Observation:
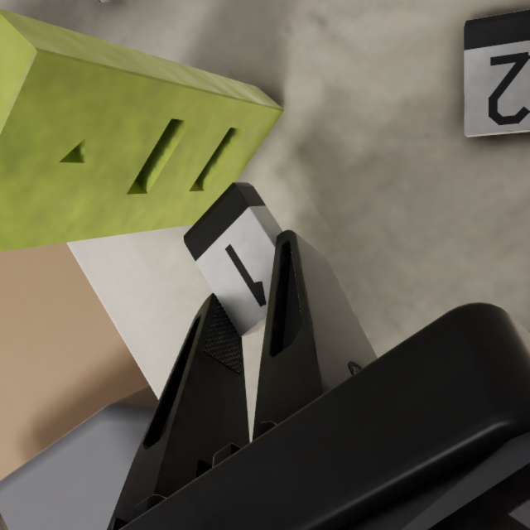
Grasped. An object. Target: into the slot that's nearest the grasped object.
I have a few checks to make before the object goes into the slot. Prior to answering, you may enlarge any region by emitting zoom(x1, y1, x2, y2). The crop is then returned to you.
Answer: zoom(30, 60, 310, 340)
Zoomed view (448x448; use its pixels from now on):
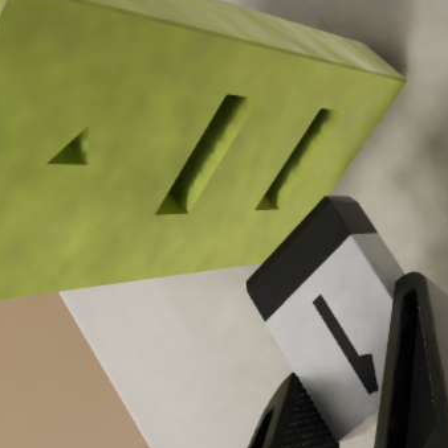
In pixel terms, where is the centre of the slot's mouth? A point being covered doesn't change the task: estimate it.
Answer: (206, 157)
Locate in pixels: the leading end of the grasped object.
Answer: (295, 239)
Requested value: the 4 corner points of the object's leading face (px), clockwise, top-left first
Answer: (324, 193), (351, 193), (270, 280), (241, 283)
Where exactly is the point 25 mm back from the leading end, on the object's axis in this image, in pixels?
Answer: (366, 352)
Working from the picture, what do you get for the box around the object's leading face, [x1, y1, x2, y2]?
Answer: [241, 193, 351, 283]
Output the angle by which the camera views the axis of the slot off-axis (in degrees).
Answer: 61 degrees
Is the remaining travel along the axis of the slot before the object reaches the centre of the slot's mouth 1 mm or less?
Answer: No
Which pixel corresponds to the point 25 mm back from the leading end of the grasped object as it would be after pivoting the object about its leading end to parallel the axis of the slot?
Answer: (392, 332)
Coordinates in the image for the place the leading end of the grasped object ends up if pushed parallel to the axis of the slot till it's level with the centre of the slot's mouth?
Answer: (202, 149)
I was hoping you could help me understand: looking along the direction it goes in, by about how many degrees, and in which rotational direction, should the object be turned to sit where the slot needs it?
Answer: 6° clockwise
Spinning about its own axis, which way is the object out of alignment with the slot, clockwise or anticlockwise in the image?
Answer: It's out anticlockwise.
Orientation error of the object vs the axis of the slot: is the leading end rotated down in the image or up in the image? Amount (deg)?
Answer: Up, 13 degrees
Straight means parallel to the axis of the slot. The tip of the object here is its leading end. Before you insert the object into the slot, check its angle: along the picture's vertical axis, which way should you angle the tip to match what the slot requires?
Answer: Down
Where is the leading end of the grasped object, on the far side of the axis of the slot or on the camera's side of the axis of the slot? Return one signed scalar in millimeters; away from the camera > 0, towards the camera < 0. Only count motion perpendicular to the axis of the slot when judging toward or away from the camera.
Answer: -3.0
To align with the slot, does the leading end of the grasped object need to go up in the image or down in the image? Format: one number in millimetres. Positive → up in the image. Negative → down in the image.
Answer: -0.5
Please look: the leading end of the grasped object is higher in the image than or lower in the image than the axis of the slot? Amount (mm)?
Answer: Higher, 0.5 mm
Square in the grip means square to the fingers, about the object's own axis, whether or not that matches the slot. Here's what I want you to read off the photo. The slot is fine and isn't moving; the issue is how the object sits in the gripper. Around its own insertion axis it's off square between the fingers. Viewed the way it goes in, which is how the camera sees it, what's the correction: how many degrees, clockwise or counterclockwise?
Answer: 7 degrees clockwise
